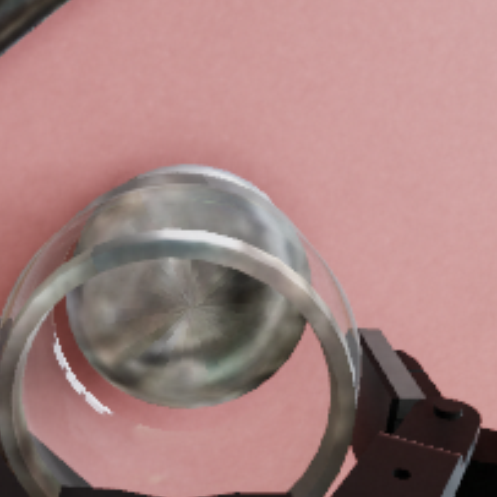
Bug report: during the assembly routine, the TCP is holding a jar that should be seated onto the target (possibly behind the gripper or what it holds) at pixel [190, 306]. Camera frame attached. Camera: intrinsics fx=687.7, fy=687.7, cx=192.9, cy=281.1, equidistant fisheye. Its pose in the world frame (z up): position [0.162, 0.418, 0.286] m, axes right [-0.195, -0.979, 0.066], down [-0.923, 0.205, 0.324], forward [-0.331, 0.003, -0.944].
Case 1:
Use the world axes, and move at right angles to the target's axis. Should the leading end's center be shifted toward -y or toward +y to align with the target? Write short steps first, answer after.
Move to the right ≈ 2.9 mm, along [-0.06, -1.00, 0.00]
Move further from the camera ≈ 0.3 mm, along [-1.00, 0.06, 0.00]
y: 2.9 × -1.0 + 0.3 × 0.06 = -2.9 mm
Final answer: -y
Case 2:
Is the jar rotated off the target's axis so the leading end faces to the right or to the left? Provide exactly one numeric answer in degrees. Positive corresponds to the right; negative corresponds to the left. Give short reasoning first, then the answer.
Leading end at (181, 315)
50 mm back along its center line: (176, 391)
If it were straight, that would be at (193, 409)
The difference has a component of 14.4 px to the left
At about 5.11 px/mm, that's 14.4 / 5.11 = 2.8 mm
Its rear end leans asin(2.8 / 50) = 3° that way, so its leading end points to the right
Final answer: +3
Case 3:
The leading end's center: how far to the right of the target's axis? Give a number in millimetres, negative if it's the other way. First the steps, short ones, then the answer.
Leading end at (181, 315), target at (190, 306)
Gap along the axis ≈ 6.5 mm
Pushed straight on, it lands at (180, 306)
Its miss has a component of 10.6 px to the left
Scale that way ≈ 3.67 px/mm
Offset = 10.6 / 3.67 = 2.9 mm
Final answer: -2.9
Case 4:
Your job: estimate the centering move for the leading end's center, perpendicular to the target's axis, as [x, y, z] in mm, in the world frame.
[-0.5, -2.9, 0.0]
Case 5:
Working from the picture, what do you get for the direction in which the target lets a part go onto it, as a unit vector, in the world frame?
[0.00, 0.00, -1.00]
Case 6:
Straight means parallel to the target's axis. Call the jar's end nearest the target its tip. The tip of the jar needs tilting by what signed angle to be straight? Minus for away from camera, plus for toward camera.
+5°
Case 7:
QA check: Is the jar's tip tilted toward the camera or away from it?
The tip is tilted 5° away from the camera.
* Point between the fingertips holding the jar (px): (178, 360)
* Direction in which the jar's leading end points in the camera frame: [0.00, -0.25, 0.97]
